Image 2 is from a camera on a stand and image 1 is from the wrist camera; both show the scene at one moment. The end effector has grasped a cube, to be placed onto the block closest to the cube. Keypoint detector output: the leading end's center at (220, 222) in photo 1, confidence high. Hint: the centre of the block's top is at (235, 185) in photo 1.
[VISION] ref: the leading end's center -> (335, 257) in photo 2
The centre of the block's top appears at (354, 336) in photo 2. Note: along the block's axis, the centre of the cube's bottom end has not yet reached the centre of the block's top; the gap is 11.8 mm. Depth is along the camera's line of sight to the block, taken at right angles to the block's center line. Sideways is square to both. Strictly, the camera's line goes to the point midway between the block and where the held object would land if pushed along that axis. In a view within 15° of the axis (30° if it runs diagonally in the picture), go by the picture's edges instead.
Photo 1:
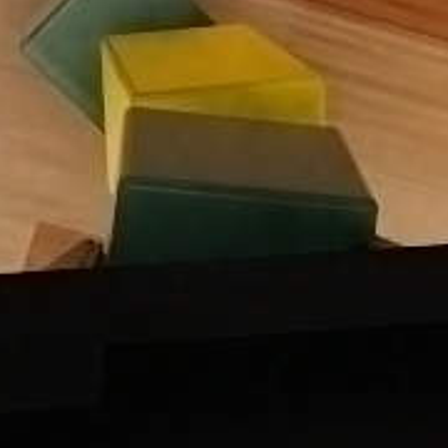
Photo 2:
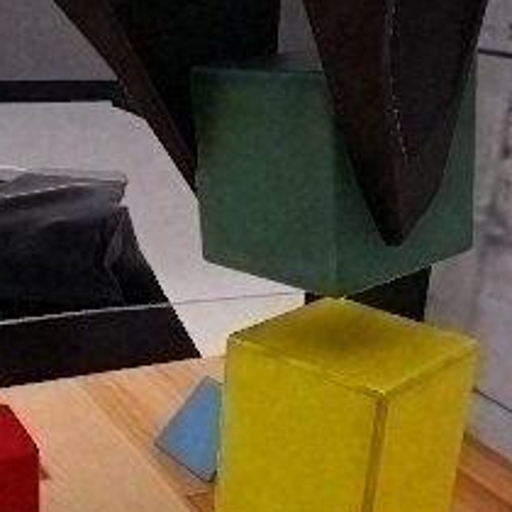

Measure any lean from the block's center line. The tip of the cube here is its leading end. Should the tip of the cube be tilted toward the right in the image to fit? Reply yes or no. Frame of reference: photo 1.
no

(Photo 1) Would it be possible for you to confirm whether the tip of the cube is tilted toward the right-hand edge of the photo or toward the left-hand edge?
It is tilted toward the right-hand edge.

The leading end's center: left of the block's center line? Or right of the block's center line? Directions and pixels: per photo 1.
Left

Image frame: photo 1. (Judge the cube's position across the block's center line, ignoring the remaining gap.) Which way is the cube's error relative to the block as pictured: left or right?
Left

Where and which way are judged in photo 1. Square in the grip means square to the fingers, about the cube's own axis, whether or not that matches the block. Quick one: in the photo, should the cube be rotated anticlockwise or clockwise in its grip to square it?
It should be rotated anticlockwise in its grip.

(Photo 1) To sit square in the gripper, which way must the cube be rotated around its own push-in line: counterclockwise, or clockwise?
It must be rotated counterclockwise, by 9 degrees.

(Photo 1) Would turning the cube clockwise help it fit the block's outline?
No.

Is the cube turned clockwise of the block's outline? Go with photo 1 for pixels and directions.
Yes.
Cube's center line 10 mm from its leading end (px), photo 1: (224, 251)
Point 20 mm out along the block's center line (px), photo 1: (262, 226)
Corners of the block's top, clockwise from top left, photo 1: (130, 94), (325, 75), (338, 274), (142, 300)
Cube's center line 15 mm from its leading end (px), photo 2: (332, 158)
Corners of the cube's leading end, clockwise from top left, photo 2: (199, 263), (333, 222), (476, 252), (337, 303)
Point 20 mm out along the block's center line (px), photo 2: (370, 208)
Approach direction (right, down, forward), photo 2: [-0.05, 0.92, 0.39]
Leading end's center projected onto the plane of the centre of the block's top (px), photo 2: (327, 330)
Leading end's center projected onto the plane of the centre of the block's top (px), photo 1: (207, 198)

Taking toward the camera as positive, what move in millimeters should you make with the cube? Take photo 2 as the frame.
1.1 mm

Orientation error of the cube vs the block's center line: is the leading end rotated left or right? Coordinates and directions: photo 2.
Right

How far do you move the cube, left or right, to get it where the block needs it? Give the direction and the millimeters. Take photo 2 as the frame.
4.3 mm right

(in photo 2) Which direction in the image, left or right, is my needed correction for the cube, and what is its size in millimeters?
Right, 4.3 mm
